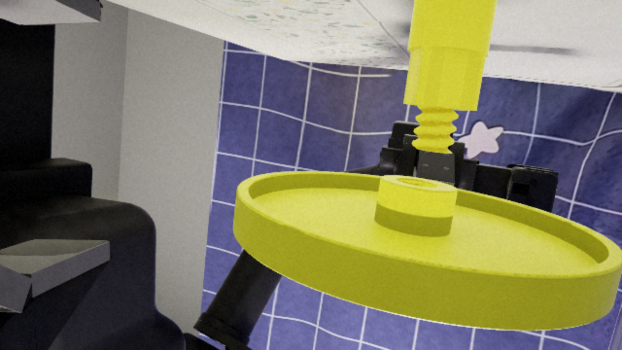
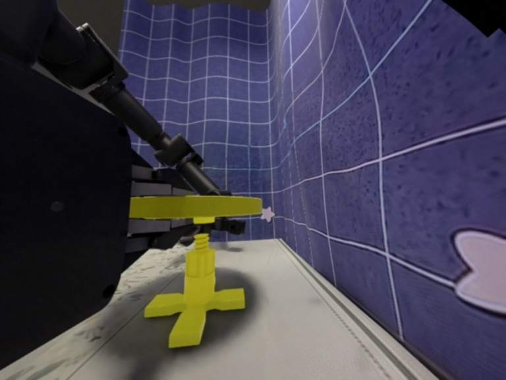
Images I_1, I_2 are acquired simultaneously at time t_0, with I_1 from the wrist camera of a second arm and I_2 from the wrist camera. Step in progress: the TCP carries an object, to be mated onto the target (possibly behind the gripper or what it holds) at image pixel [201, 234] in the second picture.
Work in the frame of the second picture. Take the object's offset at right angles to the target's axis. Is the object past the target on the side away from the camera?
Yes
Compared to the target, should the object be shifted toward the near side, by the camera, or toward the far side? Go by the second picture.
Toward the near side, 8.3 mm.
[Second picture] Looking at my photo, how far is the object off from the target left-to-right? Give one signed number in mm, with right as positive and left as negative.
-2.0 mm
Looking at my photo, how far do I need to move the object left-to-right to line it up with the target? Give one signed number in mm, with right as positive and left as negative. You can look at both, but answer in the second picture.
+2.0 mm
